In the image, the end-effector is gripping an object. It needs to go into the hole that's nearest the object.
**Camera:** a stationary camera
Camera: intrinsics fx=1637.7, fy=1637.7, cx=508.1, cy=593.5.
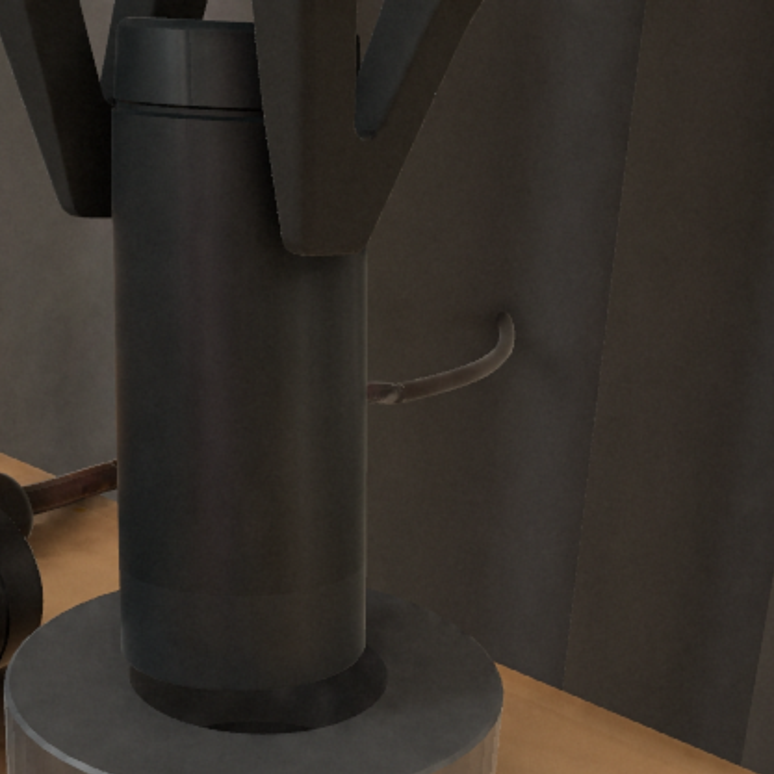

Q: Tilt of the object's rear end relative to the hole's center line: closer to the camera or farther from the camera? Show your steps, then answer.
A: If it were straight, the object would be seen about 64° from end-on
It's seen about 69° from end-on
Its rear end leans 69 - 64 = 5° farther from the camera, so its bottom points closer to the camera
Answer: farther

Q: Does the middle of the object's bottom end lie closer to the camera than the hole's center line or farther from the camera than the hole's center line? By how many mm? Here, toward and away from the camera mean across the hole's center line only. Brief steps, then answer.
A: Bottom at (244, 646), hole at (260, 671)
Gap along the axis ≈ 4.3 mm
Pushed straight in, it lands at (243, 672)
Its miss has a component of 1.4 px closer to the camera
Scale that way ≈ 3.1 px/mm
Offset = 1.4 / 3.1 = 0.5 mm
Answer: 0.5 mm closer

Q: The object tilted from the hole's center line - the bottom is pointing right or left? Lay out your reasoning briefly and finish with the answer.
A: Bottom at (244, 646)
50 mm back along its center line: (241, 306)
If it were straight, that would be at (254, 314)
The difference has a component of 13.0 px left
At about 7.45 px/mm, that's 13.0 / 7.45 = 1.7 mm
Its rear end leans asin(1.7 / 50) = 2° that way, so its bottom points right
Answer: right

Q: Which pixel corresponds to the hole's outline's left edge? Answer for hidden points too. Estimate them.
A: (128, 668)

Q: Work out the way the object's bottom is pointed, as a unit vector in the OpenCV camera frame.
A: [-0.04, 0.95, 0.32]
